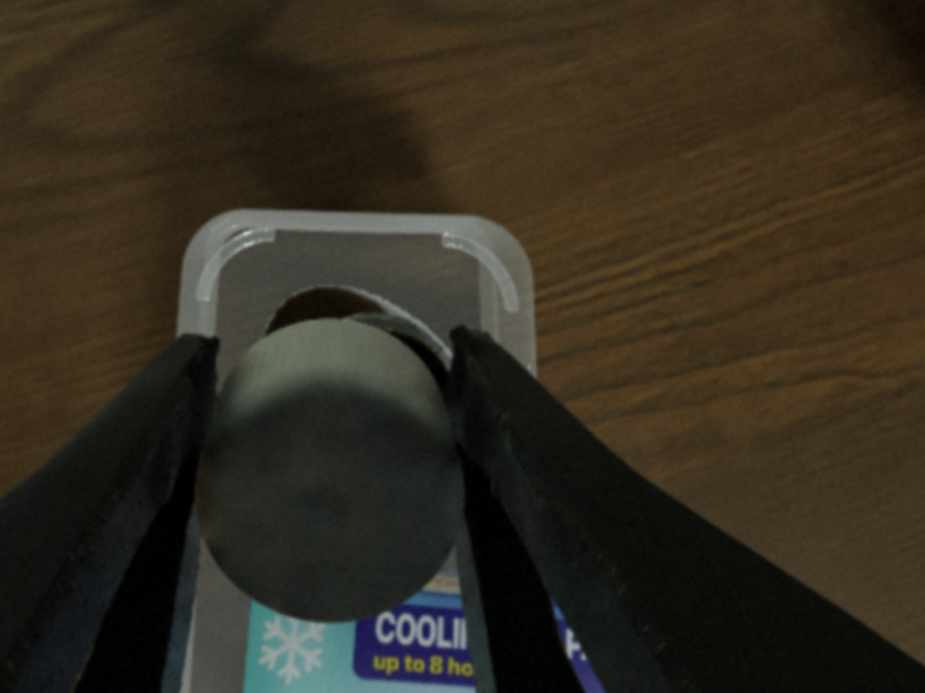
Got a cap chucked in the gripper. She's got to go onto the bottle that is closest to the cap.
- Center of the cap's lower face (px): (330,430)
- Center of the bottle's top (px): (380,410)
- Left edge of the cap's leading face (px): (213,429)
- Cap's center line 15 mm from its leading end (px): (329,502)

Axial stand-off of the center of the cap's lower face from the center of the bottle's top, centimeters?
Can't tell exactly when looking along the axis: probably 1.8 to 3.1 cm. A side view would settle it.
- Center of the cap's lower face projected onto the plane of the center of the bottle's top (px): (330,408)
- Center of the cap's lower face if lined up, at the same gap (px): (391,432)
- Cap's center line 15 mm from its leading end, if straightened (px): (329,453)

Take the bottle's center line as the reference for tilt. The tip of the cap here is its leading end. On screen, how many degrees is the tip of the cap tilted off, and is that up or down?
20°, up

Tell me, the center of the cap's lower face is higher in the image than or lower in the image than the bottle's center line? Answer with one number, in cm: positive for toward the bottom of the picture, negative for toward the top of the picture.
0.0
